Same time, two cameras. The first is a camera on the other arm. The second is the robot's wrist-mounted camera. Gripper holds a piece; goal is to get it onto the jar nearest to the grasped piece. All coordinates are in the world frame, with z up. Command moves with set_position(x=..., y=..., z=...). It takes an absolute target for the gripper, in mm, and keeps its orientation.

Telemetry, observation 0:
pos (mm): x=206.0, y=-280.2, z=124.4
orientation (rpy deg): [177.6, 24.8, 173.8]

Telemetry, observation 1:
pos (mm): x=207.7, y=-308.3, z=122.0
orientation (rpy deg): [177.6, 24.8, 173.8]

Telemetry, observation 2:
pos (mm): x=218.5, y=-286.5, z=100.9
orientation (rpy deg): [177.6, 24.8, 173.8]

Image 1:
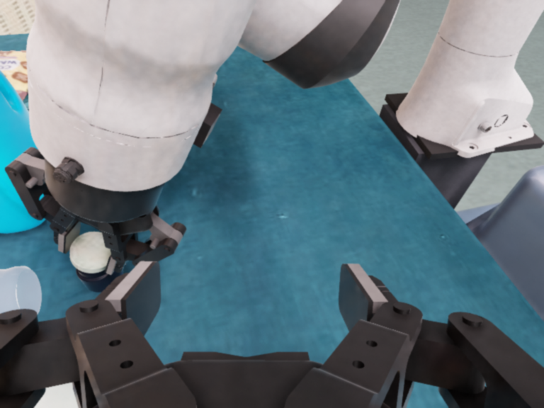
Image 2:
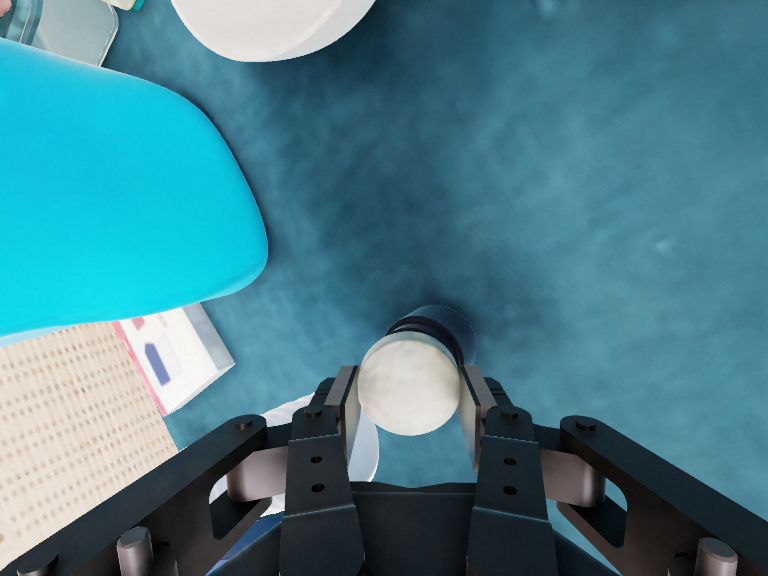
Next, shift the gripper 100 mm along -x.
set_position(x=118.5, y=-286.5, z=100.9)
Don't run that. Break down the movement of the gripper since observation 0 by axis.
x=12.5, y=-6.3, z=-23.5
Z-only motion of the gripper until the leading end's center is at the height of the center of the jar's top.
set_position(x=218.5, y=-286.5, z=91.1)
